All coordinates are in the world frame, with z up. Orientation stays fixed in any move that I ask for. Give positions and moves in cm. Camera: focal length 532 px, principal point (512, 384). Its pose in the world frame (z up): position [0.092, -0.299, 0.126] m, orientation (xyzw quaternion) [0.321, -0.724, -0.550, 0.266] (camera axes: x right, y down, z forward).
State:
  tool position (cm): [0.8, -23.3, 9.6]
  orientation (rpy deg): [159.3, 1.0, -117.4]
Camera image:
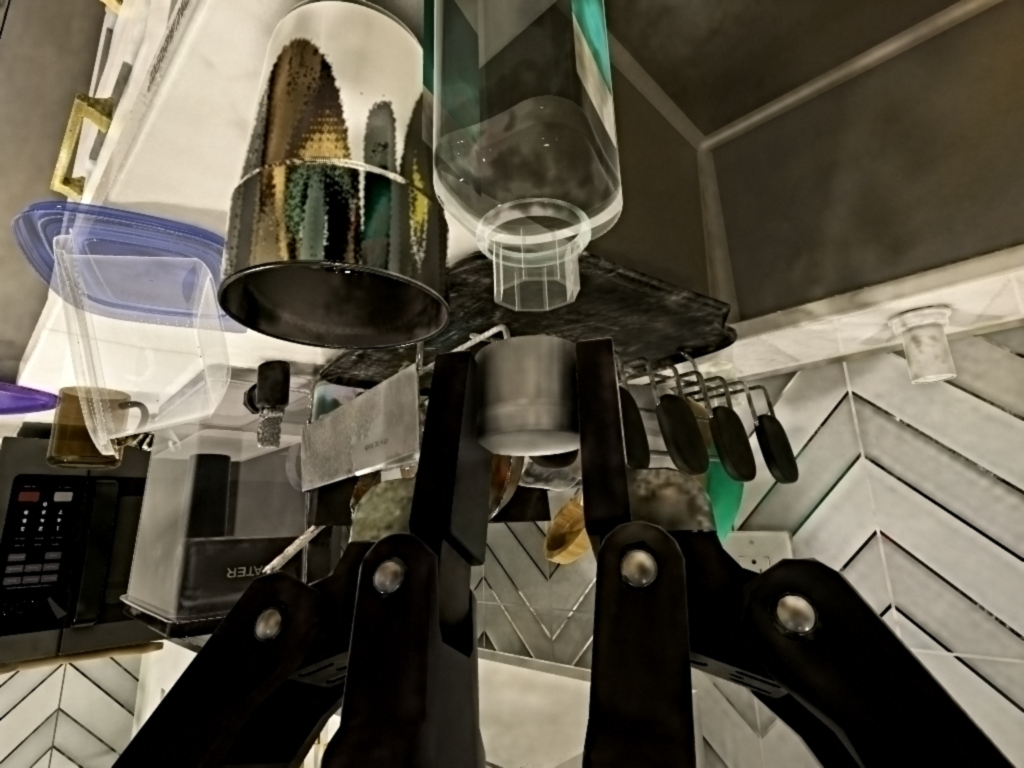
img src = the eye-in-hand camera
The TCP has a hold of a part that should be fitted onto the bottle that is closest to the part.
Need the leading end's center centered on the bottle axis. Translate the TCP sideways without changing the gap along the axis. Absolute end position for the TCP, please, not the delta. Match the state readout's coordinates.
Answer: [1.2, -23.8, 9.6]
